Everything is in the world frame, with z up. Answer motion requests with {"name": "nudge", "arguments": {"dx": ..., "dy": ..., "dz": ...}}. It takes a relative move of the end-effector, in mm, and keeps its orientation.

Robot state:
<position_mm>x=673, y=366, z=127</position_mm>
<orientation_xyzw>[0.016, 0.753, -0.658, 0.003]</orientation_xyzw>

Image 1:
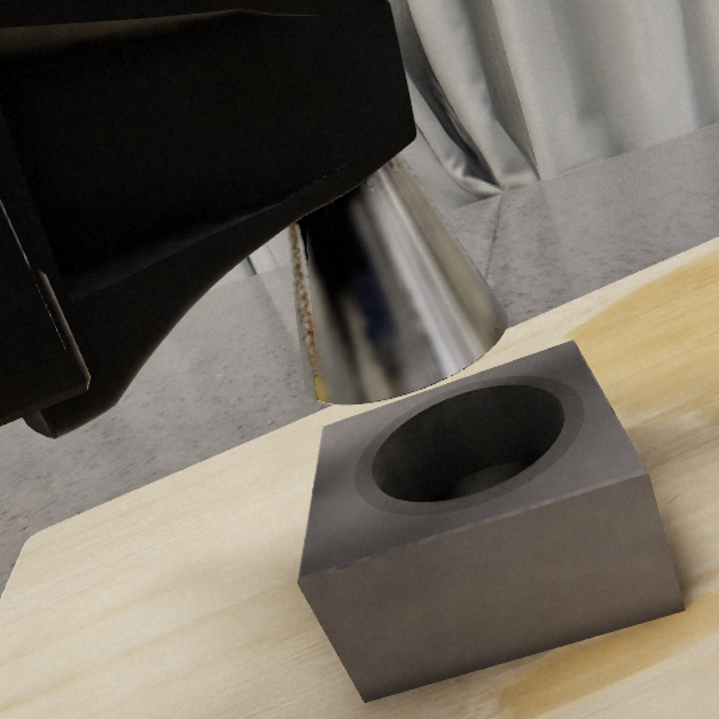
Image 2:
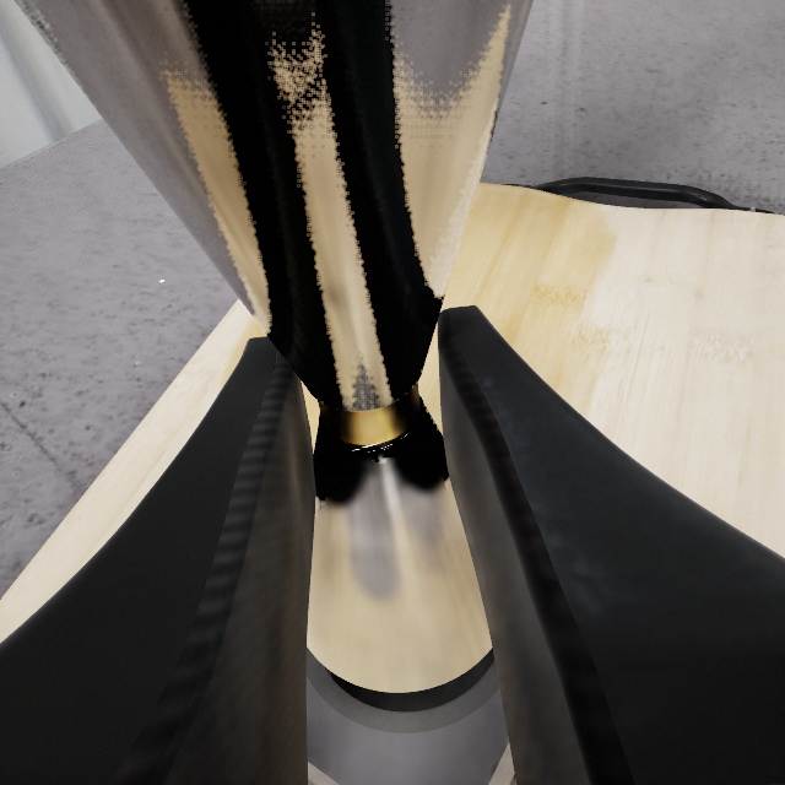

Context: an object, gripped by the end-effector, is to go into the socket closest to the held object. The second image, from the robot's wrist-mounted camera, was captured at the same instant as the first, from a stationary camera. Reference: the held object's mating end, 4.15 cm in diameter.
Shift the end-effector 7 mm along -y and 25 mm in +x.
{"name": "nudge", "arguments": {"dx": 25, "dy": -7, "dz": 0}}
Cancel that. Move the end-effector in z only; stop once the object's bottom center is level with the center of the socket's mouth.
{"name": "nudge", "arguments": {"dx": 0, "dy": 0, "dz": -26}}
